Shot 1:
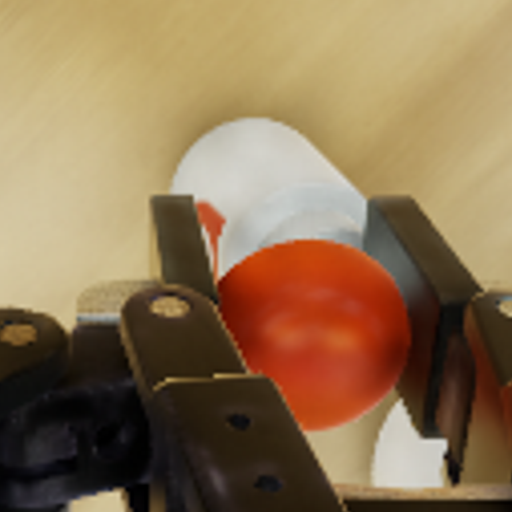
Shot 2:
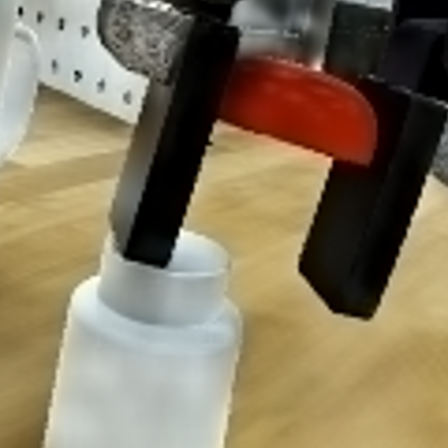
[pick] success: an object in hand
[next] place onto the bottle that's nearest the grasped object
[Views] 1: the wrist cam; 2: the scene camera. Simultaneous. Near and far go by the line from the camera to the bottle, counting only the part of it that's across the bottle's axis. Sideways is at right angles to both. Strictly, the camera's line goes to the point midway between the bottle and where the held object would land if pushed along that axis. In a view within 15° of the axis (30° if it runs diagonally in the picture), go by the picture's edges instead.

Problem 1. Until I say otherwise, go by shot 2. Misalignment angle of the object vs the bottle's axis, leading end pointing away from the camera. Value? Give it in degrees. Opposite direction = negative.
-10

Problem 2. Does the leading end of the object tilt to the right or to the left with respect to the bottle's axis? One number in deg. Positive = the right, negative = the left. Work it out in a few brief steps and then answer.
Leading end at [281, 139]
10 mm back along its center line: [299, 79]
If it were straight, that would be at [293, 78]
The difference has a component of 6.3 px to the right
At about 6.28 px/mm, that's 6.3 / 6.28 = 1.0 mm
Its rear end leans asin(1.0 / 10) = 6° that way, so its leading end points to the left
=> -6

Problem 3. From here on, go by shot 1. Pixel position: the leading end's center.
[299, 324]

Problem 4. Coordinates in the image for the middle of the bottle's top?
[331, 289]

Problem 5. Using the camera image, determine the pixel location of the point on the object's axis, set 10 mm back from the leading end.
[313, 366]

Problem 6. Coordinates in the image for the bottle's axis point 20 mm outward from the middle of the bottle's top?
[379, 342]

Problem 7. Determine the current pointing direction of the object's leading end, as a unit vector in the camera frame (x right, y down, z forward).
[0.02, -0.47, 0.89]

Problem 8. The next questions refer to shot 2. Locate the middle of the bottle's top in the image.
[169, 247]

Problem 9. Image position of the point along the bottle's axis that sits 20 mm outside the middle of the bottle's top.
[189, 134]

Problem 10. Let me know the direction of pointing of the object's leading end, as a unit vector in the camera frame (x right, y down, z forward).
[-0.28, 0.94, 0.20]

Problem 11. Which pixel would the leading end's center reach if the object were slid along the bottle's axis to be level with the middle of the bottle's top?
[254, 266]

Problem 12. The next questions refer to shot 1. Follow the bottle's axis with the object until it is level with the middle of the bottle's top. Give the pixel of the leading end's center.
[254, 266]
